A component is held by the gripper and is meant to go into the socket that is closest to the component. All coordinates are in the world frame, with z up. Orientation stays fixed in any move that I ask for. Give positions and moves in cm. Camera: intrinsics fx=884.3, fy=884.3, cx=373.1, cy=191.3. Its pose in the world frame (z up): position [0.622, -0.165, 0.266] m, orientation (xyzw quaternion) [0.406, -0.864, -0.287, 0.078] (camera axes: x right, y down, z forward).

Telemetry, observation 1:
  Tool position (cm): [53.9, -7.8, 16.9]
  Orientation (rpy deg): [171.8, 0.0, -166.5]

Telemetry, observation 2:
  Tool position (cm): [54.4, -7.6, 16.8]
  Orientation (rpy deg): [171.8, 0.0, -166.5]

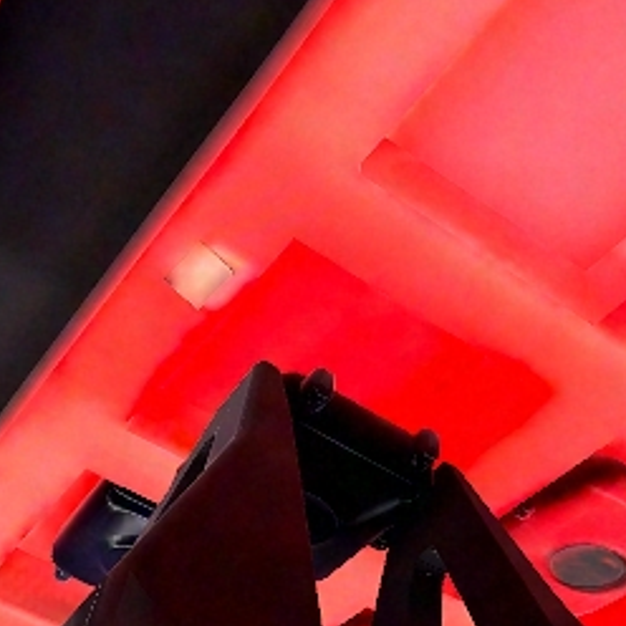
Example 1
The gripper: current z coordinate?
16.8 cm
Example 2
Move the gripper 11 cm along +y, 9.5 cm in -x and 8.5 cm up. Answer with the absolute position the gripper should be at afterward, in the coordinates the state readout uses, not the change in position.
[44.9, 3.4, 25.3]
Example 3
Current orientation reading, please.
[171.8, 0.0, -166.5]
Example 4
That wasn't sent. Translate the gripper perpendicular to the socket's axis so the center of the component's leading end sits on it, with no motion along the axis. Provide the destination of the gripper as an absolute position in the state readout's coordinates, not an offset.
[54.7, -8.0, 16.8]
